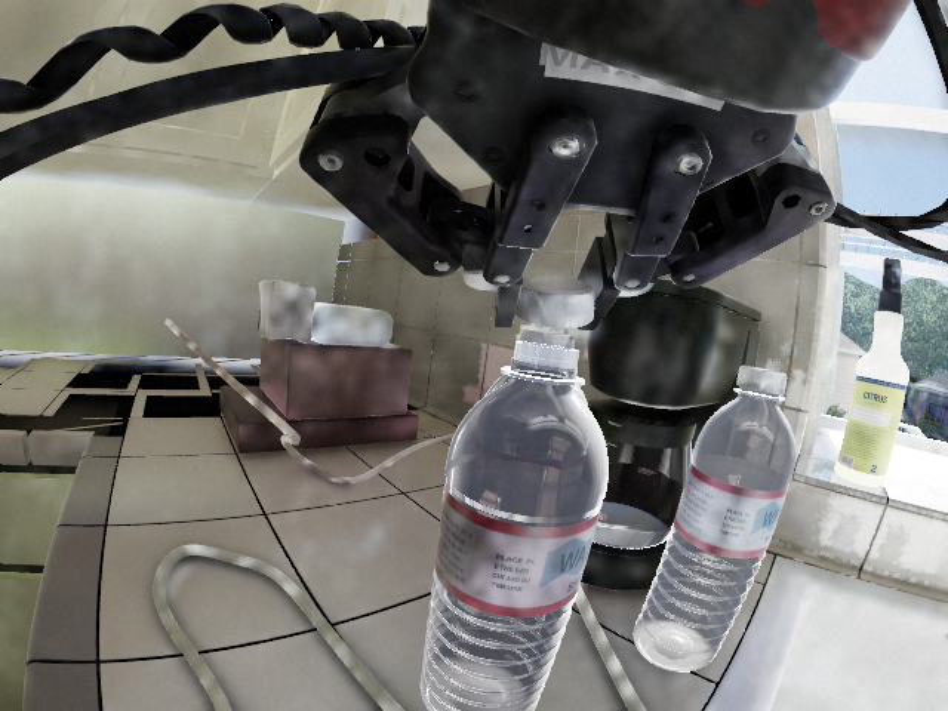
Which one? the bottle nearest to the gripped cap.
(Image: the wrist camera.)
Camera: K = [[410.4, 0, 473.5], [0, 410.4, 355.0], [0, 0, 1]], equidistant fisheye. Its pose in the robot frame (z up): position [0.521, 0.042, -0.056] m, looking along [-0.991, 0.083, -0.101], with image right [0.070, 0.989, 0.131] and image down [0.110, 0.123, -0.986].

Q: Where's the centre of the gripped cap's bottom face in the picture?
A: (552, 313)
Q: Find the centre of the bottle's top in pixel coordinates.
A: (547, 345)
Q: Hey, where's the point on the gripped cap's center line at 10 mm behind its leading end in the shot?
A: (555, 287)
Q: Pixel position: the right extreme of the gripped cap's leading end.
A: (592, 318)
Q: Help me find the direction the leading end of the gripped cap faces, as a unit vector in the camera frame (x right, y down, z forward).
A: [-0.02, 0.90, 0.43]
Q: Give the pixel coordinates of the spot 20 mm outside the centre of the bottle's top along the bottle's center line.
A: (554, 292)
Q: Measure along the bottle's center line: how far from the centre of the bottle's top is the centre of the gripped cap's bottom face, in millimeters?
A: 12 mm
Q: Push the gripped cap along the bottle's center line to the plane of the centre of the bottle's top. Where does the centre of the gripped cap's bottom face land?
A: (548, 345)
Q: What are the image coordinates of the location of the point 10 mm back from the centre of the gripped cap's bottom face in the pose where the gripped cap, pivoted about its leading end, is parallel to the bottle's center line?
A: (556, 286)
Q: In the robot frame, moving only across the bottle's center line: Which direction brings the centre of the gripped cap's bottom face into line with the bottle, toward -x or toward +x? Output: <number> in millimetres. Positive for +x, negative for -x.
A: -1
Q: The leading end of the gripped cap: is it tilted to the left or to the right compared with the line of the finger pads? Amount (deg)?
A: 0 degrees
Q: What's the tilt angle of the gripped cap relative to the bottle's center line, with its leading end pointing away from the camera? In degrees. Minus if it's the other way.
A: 21
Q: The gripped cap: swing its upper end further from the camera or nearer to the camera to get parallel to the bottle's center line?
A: Further
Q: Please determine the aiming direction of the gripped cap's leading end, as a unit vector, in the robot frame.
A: [-0.33, 0.12, -0.94]
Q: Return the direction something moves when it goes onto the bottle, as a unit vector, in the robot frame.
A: [0.00, 0.00, -1.00]
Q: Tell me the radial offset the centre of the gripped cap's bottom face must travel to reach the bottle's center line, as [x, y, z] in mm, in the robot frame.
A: [-0.6, -0.3, 0.0]
